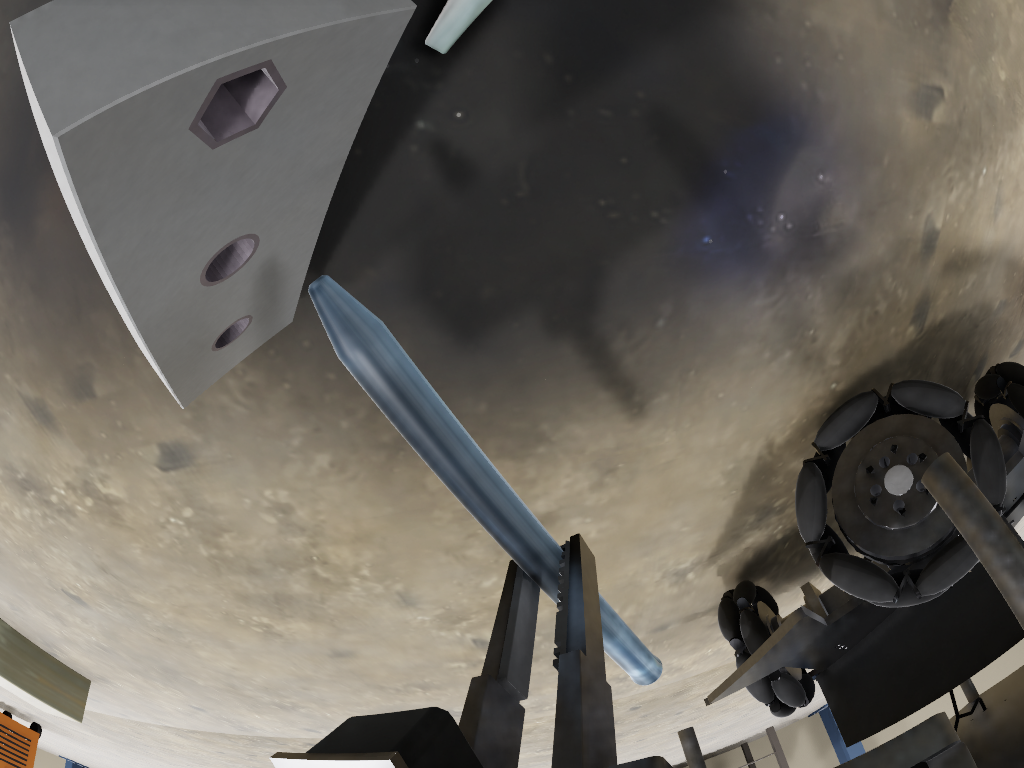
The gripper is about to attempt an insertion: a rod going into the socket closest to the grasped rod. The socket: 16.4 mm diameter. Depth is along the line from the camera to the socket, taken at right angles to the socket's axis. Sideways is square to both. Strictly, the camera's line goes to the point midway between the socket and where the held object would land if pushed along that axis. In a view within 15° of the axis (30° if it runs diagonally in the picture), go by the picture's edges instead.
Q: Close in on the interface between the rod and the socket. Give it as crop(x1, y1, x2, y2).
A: crop(180, 70, 590, 480)
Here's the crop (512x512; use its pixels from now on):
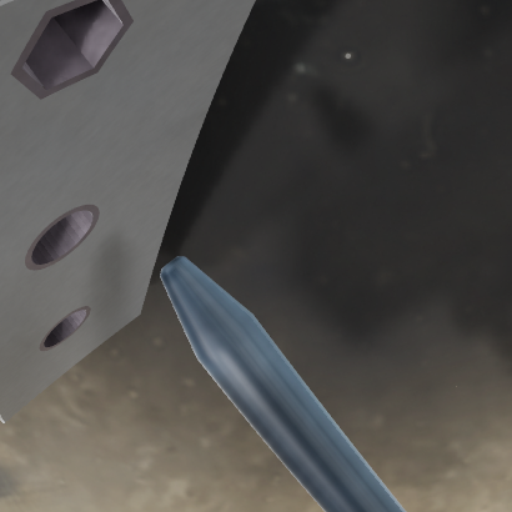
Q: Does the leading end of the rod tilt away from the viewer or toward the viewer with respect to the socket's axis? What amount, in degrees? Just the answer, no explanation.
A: toward, 14 degrees
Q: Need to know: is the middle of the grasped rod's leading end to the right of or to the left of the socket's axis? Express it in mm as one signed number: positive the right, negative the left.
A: 14.5
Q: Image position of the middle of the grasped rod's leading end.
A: [169, 262]
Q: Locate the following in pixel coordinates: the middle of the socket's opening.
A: [62, 237]
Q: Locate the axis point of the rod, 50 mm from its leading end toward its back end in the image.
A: [311, 445]
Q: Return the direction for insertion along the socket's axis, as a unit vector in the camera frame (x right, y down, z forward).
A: [-0.64, -0.75, -0.17]
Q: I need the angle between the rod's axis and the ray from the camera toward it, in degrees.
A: 89 degrees
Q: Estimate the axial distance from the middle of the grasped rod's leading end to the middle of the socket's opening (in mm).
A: 21.4 mm
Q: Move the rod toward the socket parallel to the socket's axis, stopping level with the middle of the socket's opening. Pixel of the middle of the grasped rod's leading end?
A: [110, 188]
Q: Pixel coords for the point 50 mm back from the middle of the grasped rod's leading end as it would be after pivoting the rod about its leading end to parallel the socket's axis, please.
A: [328, 449]
